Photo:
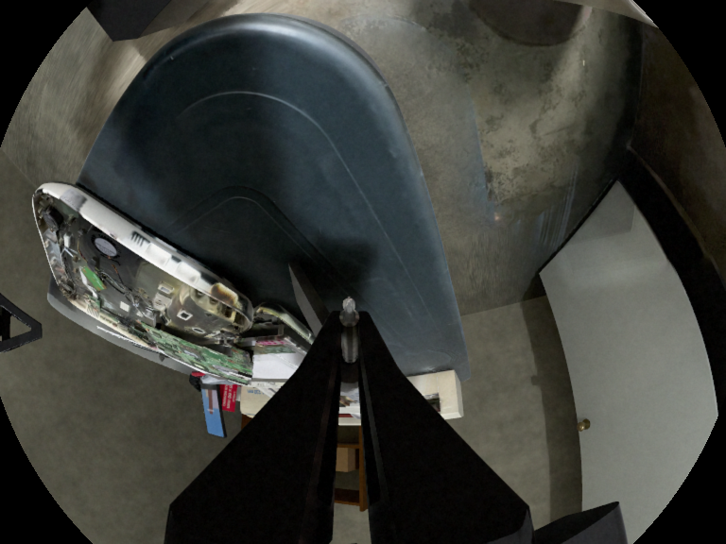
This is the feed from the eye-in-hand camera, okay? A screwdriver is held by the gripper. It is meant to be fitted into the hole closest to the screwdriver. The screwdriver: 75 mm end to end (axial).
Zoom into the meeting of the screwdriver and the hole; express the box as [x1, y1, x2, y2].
[310, 300, 410, 400]
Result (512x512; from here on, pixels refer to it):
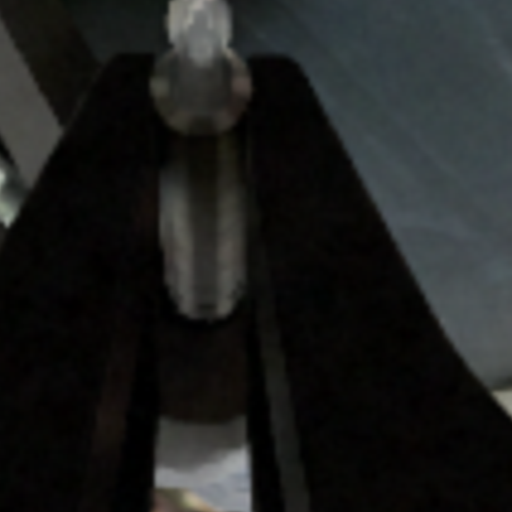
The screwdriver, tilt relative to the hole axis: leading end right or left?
Right
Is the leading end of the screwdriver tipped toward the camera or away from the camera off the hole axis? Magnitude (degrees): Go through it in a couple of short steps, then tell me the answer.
Leading end at (205, 284)
50 mm back along its center line: (201, 140)
If it were straight, that would be at (252, 93)
The difference has a component of 56.5 px toward the camera
At about 13.19 px/mm, that's 56.5 / 13.19 = 4.3 mm
Its tail end leans asin(4.3 / 50) = 5° that way, so its leading end points away from the camera
=> 5 deg away
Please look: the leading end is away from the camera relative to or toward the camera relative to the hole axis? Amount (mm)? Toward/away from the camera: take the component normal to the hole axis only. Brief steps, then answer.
Leading end at (205, 284), hole at (199, 283)
Gap along the axis ≈ 0.4 mm
Pushed straight in, it lands at (205, 286)
Its miss has a component of 1.3 px toward the camera
Scale that way ≈ 9.12 px/mm
Offset = 1.3 / 9.12 = 0.1 mm
=> 0.1 mm toward
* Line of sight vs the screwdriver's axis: 11 deg
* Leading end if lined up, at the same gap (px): (199, 282)
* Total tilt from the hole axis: 6 deg
